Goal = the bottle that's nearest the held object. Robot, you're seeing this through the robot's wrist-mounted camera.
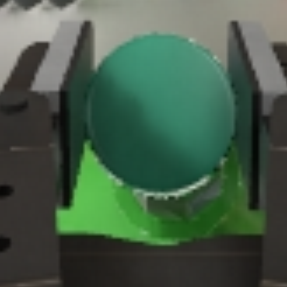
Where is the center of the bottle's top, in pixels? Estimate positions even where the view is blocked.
(175, 148)
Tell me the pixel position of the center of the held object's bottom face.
(160, 118)
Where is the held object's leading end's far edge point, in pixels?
(159, 46)
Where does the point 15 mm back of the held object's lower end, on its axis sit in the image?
(160, 109)
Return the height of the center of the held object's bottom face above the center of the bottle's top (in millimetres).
22 mm
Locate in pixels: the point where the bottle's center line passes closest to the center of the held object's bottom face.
(175, 108)
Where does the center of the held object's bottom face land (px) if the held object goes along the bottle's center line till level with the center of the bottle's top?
(161, 157)
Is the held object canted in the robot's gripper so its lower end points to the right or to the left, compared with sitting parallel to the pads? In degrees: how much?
0°
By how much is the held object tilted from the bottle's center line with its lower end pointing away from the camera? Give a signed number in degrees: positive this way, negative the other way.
+17
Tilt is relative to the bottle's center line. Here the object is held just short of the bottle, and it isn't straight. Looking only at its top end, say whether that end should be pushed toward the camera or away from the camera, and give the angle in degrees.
Away from the camera, 17°
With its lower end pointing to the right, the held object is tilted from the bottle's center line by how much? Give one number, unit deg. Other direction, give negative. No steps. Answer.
-1
